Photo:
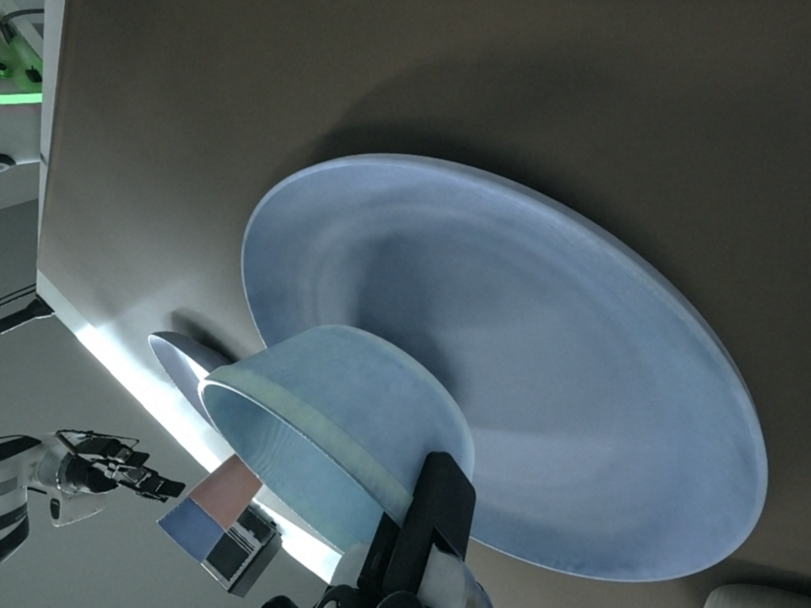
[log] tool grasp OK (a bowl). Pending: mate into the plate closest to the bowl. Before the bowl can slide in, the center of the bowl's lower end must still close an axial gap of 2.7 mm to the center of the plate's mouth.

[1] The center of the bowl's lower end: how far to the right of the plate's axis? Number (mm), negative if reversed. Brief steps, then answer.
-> Leading end at (383, 400), plate at (420, 411)
Gap along the axis ≈ 2.7 mm
Pushed straight in, it lands at (386, 396)
Its miss has a component of 35.8 px to the left
Scale that way ≈ 2.14 px/mm
Offset = 35.8 / 2.14 = 16.7 mm
Answer: -16.7
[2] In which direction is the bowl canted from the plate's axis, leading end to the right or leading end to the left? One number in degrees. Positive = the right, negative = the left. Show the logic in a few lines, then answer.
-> Leading end at (383, 400)
50 mm back along its center line: (310, 495)
If it were straight, that would be at (311, 495)
The difference has a component of 0.6 px to the left
At about 2.6 px/mm, that's 0.6 / 2.6 = 0.2 mm
Its rear end leans asin(0.2 / 50) = 0° that way
Answer: 0
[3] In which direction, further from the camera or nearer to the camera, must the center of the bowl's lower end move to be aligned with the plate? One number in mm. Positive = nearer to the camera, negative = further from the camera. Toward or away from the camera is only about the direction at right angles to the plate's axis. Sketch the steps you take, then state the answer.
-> Leading end at (383, 400), plate at (420, 411)
Gap along the axis ≈ 2.7 mm
Pushed straight in, it lands at (386, 396)
Its miss has a component of 8.9 px further from the camera
Scale that way ≈ 1.01 px/mm
Offset = 8.9 / 1.01 = 8.8 mm
Answer: 8.8
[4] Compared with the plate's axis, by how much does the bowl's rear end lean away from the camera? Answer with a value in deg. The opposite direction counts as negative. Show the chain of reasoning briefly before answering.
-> If it were straight, the bowl would be seen about 64° from end-on
It's seen about 64° from end-on
Its rear end leans 64 - 64 = 0°
Answer: 0
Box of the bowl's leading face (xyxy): [311, 323, 472, 466]
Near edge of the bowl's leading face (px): (411, 352)
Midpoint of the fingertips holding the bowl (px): (441, 469)
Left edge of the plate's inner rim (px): (246, 279)
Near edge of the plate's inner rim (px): (574, 226)
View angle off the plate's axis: 61°
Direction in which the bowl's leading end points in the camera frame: [0.52, -0.55, 0.65]
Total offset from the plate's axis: 18.9 mm
